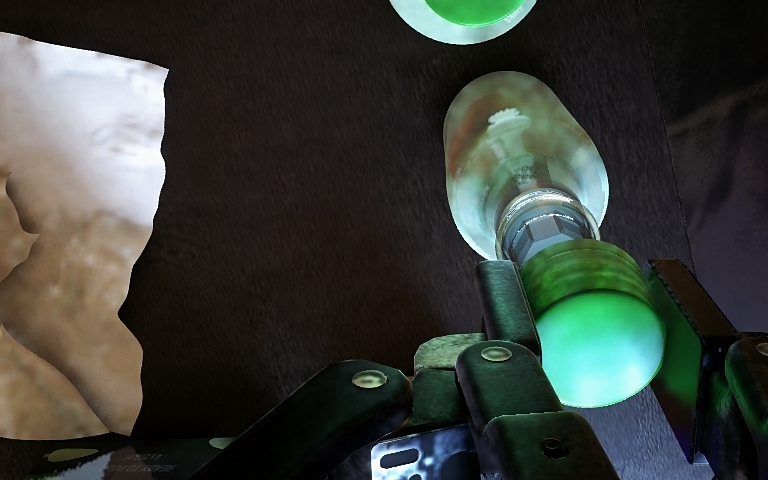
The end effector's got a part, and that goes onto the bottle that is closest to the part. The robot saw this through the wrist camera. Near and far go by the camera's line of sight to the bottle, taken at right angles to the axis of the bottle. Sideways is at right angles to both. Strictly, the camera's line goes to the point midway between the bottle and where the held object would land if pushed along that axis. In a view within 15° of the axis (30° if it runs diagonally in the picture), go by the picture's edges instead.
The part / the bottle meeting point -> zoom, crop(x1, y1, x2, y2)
crop(380, 50, 720, 390)
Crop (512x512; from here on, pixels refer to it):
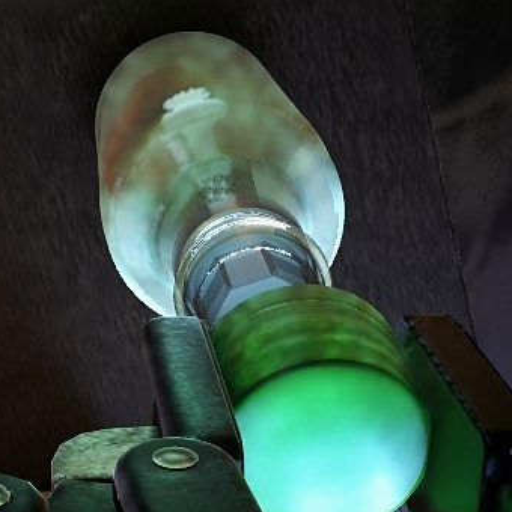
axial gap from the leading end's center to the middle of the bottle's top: 32.7 mm
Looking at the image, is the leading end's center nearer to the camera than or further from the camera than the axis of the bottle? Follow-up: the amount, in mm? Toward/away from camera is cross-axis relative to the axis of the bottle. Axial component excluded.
6.8 mm nearer
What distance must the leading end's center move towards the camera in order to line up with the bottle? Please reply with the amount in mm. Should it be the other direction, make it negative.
-6.8
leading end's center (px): (295, 372)
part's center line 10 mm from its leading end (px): (310, 416)
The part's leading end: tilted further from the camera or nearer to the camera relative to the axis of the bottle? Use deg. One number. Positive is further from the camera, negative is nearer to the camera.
-10
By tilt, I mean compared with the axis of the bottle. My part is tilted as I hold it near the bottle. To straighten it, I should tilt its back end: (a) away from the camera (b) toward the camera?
b
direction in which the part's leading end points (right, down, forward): [0.02, -0.48, 0.88]
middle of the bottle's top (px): (267, 332)
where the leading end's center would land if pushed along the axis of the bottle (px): (261, 288)
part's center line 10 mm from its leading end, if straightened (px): (308, 404)
